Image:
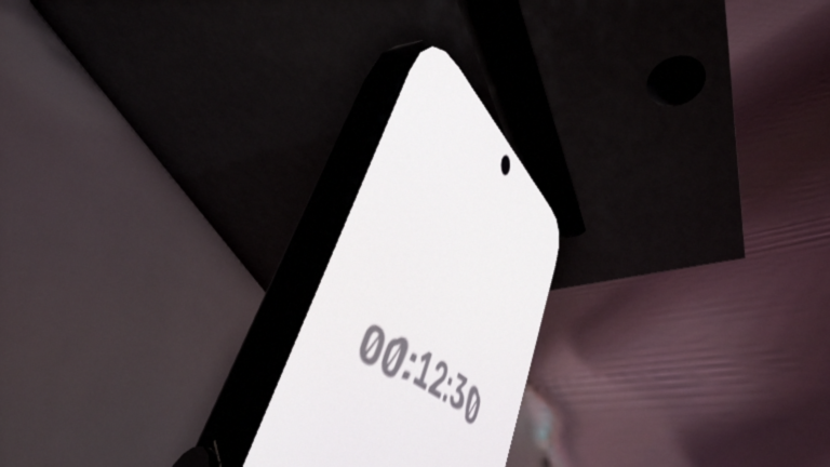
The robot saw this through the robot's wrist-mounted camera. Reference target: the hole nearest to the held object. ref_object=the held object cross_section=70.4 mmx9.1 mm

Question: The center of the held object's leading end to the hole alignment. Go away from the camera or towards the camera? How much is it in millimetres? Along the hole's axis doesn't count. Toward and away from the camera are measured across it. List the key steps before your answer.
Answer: Leading end at [493, 143], hole at [527, 123]
Gap along the axis ≈ 11.4 mm
Pushed straight in, it lands at [495, 116]
Its miss has a component of 7.1 px towards the camera
Scale that way ≈ 3.89 px/mm
Offset = 7.1 / 3.89 = 1.8 mm
=> 1.8 mm away
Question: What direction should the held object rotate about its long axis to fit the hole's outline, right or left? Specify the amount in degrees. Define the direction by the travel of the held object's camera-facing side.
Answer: 4 deg right
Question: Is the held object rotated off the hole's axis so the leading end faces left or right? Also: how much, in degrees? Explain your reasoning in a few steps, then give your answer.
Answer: Leading end at [493, 143]
50 mm back along its center line: [419, 368]
If it were straight, that would be at [477, 325]
The difference has a component of 65.9 px left
At about 6.11 px/mm, that's 65.9 / 6.11 = 10.8 mm
Its tail end leans asin(10.8 / 50) = 12° that way, so its leading end points right
=> 12 deg right
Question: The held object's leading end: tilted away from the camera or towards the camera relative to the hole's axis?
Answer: towards
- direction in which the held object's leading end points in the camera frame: [0.32, -0.87, 0.38]
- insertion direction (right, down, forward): [0.15, -0.66, 0.74]
